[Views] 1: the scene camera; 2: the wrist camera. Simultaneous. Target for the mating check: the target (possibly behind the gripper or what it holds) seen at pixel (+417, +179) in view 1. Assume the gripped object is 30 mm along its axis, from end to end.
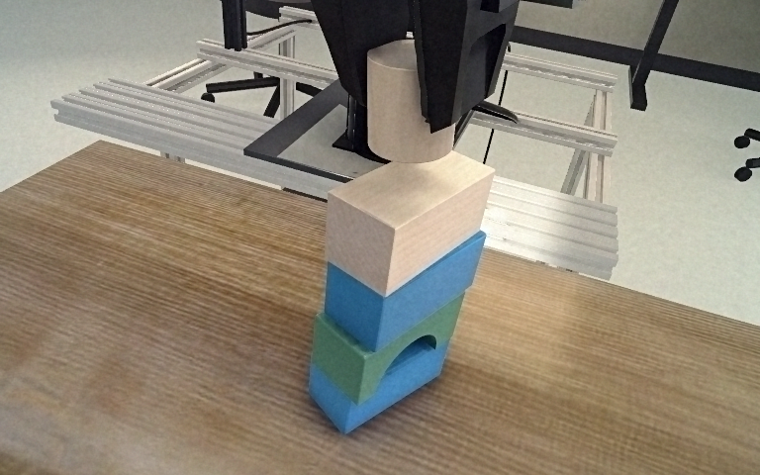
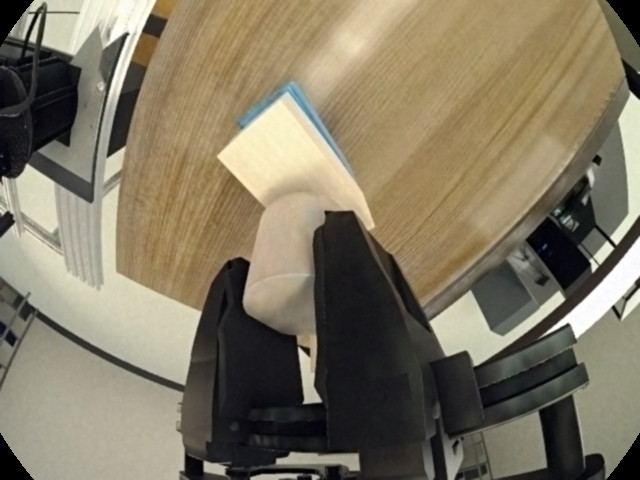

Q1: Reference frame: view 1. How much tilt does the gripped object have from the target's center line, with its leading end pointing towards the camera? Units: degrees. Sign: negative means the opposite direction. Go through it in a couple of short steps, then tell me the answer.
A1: Leading end at [410, 143]
30 mm back along its center line: [414, 53]
If it were straight, that would be at [423, 54]
The difference has a component of 0.5 px closer to the camera
At about 1.02 px/mm, that's 0.5 / 1.02 = 0.5 mm
Its tail end leans asin(0.5 / 30) = 1° that way, so its leading end points farther from the camera
Answer: -1
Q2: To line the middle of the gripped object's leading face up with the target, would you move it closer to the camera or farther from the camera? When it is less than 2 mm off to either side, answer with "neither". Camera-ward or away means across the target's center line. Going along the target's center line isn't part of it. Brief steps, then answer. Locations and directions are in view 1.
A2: View 1: leading end at [410, 143], target at [417, 179]
View 2: leading end at [304, 228], target at [300, 192]
Let g be the gap along the axis, d the offset away from view 1's camera, and s the offset to the right in view 1
s ≈ -4.3 mm
In view 1 it looks 11.3 mm out along the axis: 0.87 g + 0.49 d + 0.01 s = 11.3
In view 2 it looks 2.0 mm across the axis (right is positive): -0.97 d + 0.26 s = 2.0
Solving: g = 14.8 mm, d = -3.2 mm
Answer: farther
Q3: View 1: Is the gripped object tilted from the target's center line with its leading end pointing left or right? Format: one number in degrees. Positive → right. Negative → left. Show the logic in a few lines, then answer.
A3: Leading end at [410, 143]
30 mm back along its center line: [414, 53]
If it were straight, that would be at [423, 54]
The difference has a component of 9.3 px left
At about 3.3 px/mm, that's 9.3 / 3.3 = 2.8 mm
Its tail end leans asin(2.8 / 30) = 5° that way, so its leading end points right
Answer: +5
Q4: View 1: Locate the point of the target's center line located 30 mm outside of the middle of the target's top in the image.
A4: [430, 98]
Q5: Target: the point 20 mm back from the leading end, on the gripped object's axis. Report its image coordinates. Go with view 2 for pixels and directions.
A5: [302, 278]
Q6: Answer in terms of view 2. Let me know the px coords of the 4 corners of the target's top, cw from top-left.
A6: [213, 155], [280, 99], [376, 228], [316, 261]
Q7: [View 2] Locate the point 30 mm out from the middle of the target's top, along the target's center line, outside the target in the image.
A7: [297, 247]
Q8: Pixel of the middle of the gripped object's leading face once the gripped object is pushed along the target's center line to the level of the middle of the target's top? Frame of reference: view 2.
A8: [305, 205]
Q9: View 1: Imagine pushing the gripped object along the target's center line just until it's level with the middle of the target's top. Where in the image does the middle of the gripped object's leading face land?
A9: [404, 181]
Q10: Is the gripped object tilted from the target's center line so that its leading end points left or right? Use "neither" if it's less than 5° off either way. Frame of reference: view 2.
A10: neither
